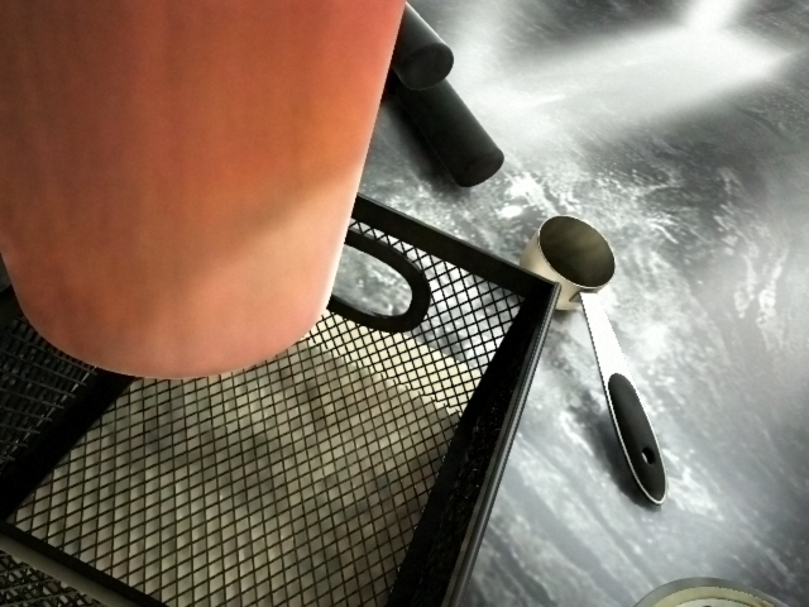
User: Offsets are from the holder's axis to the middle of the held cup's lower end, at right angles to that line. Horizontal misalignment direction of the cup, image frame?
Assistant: left

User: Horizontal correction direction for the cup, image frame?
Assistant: right

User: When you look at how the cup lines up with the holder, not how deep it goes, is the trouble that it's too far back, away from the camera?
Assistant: Yes

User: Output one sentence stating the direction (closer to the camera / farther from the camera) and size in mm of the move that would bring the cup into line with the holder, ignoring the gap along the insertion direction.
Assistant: Move it 7.4 mm closer to the camera.

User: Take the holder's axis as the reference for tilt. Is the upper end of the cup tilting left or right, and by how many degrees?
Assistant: Left, 5 degrees

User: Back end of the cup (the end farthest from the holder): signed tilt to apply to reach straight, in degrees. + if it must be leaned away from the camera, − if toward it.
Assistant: -7°

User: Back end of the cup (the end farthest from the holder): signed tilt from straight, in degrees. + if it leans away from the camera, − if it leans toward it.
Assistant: 7°

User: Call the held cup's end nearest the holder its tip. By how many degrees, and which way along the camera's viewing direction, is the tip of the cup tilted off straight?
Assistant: 7° toward the camera
